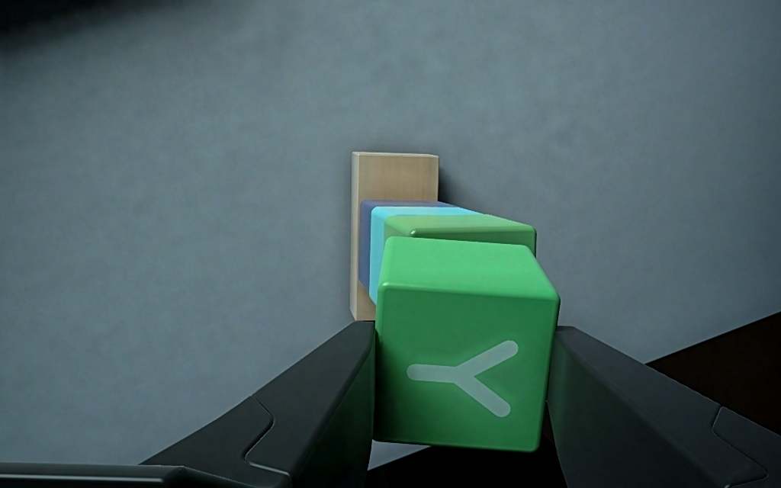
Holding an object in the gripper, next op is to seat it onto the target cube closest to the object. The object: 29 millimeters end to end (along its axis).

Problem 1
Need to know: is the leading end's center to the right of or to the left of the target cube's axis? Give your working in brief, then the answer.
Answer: Leading end at (451, 307), target cube at (474, 293)
Gap along the axis ≈ 6.0 mm
Pushed straight on, it lands at (443, 300)
Its miss has a component of 30.4 px to the left
Scale that way ≈ 4.41 px/mm
Offset = 30.4 / 4.41 = 6.9 mm
=> left
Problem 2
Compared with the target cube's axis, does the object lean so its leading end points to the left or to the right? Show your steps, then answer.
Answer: Leading end at (451, 307)
20 mm back along its center line: (458, 347)
If it were straight, that would be at (484, 333)
The difference has a component of 25.2 px to the left
At about 5.41 px/mm, that's 25.2 / 5.41 = 4.7 mm
Its back end leans asin(4.7 / 20) = 14° that way, so its leading end points to the right
=> right
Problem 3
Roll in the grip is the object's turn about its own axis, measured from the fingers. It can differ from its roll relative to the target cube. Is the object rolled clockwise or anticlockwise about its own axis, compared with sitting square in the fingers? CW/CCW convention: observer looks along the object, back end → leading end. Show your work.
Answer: Across its leading end, its midline runs from (381, 301) to (522, 312)
Square in the fingers, that would run from (381, 305) to (522, 308)
So it's rolled about 3° clockwise
=> clockwise
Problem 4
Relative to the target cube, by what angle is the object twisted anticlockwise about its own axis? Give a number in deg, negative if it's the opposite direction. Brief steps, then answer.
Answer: Across its leading end, its midline runs from (381, 301) to (522, 312)
Matched to the target cube, that would run from (381, 305) to (522, 308)
So it's rolled about 3° clockwise
=> -3
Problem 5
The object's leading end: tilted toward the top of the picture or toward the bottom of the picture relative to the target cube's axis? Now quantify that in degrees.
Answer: 7° up
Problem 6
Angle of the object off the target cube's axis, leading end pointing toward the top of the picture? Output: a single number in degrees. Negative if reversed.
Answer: 7
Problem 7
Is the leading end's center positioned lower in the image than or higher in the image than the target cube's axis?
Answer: lower
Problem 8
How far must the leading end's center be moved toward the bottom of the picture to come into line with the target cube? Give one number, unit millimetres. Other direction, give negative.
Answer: -1.2
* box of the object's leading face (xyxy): [377, 234, 530, 376]
